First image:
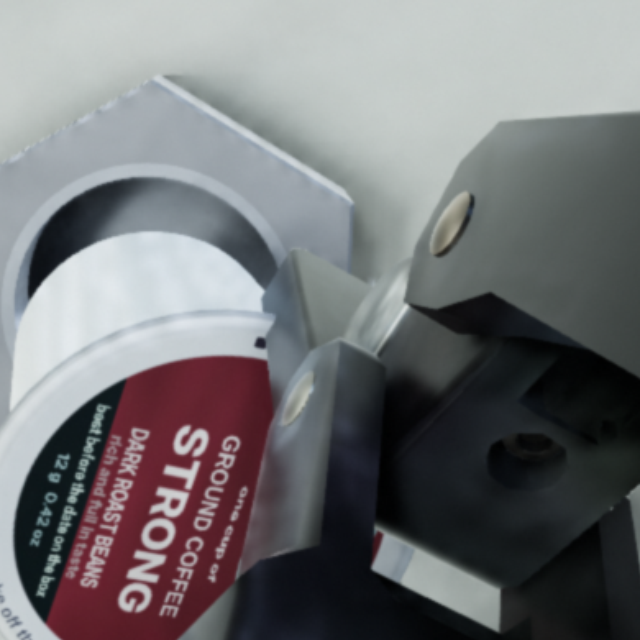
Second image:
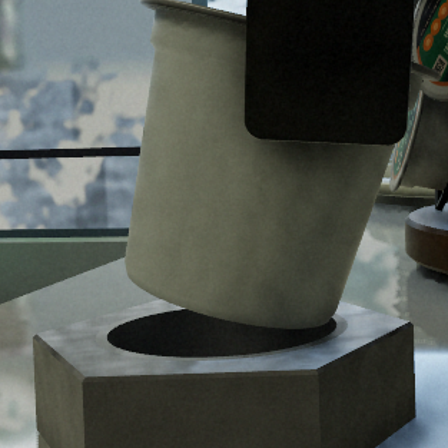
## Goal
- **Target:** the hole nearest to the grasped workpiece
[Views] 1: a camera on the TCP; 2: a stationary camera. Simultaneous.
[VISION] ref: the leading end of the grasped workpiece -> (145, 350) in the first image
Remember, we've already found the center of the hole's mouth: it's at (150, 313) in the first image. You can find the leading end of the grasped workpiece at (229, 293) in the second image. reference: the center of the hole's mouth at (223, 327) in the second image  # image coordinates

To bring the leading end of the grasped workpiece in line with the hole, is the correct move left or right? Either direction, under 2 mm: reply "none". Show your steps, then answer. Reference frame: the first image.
Leading end at (145, 350), hole at (150, 313)
Gap along the axis ≈ 6.6 mm
Pushed straight in, it lands at (148, 338)
Its miss has a component of 2.6 px left
Scale that way ≈ 6.93 px/mm
Offset = 2.6 / 6.93 = 0.4 mm
=> none
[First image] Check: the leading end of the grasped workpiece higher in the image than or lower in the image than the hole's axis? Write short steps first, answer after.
Leading end at (145, 350), hole at (150, 313)
Gap along the axis ≈ 6.6 mm
Pushed straight in, it lands at (148, 338)
Its miss has a component of 24.8 px down in the image
Scale that way ≈ 6.71 px/mm
Offset = 24.8 / 6.71 = 3.7 mm
=> lower
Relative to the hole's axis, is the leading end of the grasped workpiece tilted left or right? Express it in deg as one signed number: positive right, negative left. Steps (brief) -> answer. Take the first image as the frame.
Leading end at (145, 350)
30 mm back along its center line: (184, 458)
If it were straight, that would be at (129, 417)
The difference has a component of 53.7 px right
At about 8.58 px/mm, that's 53.7 / 8.58 = 6.3 mm
Its rear end leans asin(6.3 / 30) = 12° that way, so its leading end points left
=> -12
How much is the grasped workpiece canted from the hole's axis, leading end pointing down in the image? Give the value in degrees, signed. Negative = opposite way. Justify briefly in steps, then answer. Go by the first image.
Leading end at (145, 350)
30 mm back along its center line: (184, 458)
If it were straight, that would be at (129, 417)
The difference has a component of 44.5 px down in the image
At about 8.12 px/mm, that's 44.5 / 8.12 = 5.5 mm
Its rear end leans asin(5.5 / 30) = 11° that way, so its leading end points up in the image
=> -11
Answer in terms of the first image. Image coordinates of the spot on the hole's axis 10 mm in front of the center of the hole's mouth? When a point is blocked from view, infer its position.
(146, 330)
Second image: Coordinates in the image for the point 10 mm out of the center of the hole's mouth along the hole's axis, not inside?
(221, 270)
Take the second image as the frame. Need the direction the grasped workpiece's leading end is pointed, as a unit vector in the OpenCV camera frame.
[-0.25, 0.97, 0.08]
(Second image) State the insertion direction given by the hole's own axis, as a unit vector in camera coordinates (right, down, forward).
[0.03, 1.00, 0.04]
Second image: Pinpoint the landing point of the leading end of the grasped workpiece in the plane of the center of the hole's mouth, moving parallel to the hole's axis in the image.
(230, 331)
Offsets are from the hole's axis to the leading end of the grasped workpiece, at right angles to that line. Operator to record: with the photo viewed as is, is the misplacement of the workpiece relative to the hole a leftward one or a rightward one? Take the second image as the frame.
Rightward
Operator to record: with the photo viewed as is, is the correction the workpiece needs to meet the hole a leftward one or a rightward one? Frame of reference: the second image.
Leftward
